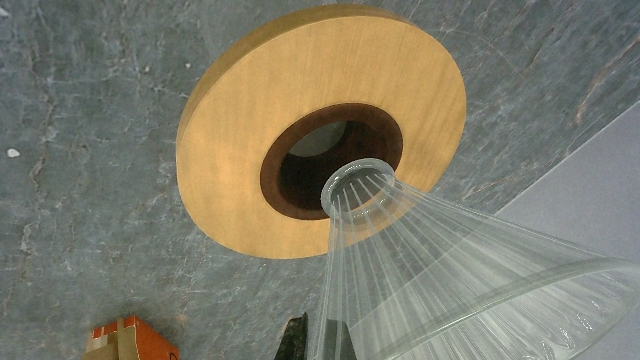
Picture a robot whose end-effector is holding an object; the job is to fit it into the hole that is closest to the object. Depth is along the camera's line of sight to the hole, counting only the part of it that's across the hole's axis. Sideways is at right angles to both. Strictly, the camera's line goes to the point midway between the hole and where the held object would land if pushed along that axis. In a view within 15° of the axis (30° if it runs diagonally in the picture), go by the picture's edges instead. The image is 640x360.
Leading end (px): (357, 189)
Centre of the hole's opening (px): (334, 169)
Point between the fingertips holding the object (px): (316, 359)
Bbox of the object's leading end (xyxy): [320, 156, 393, 217]
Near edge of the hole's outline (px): (312, 131)
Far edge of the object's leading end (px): (369, 210)
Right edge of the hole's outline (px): (385, 141)
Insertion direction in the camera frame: [-0.31, -0.67, 0.68]
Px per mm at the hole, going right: 2.4
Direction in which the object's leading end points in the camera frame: [-0.30, -0.62, 0.72]
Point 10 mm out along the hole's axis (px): (343, 186)
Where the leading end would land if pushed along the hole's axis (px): (353, 181)
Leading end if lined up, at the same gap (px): (339, 177)
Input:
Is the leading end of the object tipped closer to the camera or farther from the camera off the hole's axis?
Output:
Farther
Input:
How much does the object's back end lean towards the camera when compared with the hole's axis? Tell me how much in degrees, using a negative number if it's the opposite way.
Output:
3.4
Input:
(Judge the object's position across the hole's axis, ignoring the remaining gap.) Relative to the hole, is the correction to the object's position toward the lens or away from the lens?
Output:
Toward the lens
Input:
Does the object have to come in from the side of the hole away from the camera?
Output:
Yes
